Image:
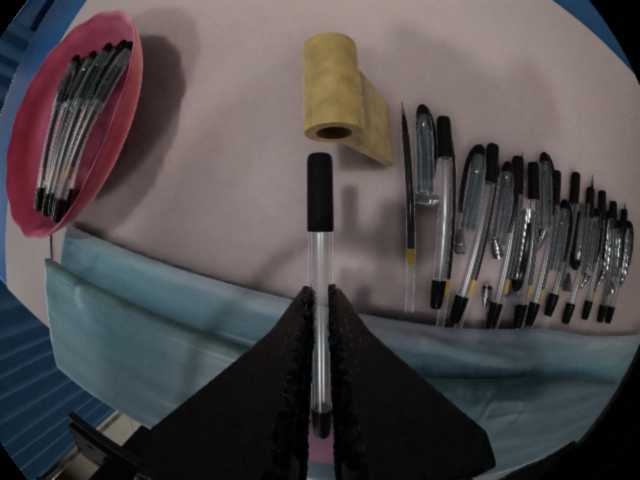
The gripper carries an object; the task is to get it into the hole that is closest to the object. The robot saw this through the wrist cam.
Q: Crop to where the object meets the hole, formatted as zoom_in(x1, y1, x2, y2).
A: zoom_in(240, 70, 410, 240)
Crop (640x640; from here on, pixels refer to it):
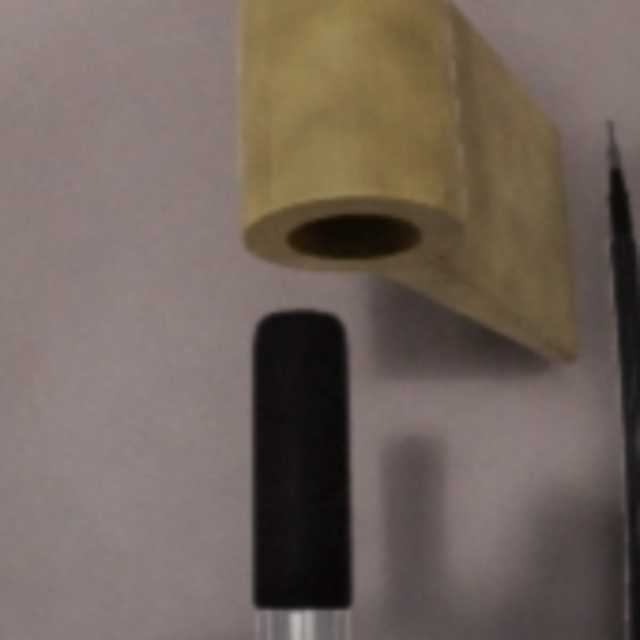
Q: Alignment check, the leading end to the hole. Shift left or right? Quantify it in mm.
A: 5.8 mm right
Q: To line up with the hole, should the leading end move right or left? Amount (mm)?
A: 5.8 mm right
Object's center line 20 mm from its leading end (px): (301, 520)
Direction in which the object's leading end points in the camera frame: [-0.01, -1.00, -0.06]
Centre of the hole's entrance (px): (354, 238)
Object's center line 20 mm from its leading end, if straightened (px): (306, 520)
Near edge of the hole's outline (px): (355, 213)
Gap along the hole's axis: 9.5 mm
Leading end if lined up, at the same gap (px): (358, 325)
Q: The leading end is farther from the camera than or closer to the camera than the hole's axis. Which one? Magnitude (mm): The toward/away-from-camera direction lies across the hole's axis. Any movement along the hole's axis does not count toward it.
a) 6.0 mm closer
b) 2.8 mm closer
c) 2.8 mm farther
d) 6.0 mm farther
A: b
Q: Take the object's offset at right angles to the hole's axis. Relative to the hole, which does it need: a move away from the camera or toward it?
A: away
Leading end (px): (300, 320)
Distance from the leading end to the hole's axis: 6.4 mm
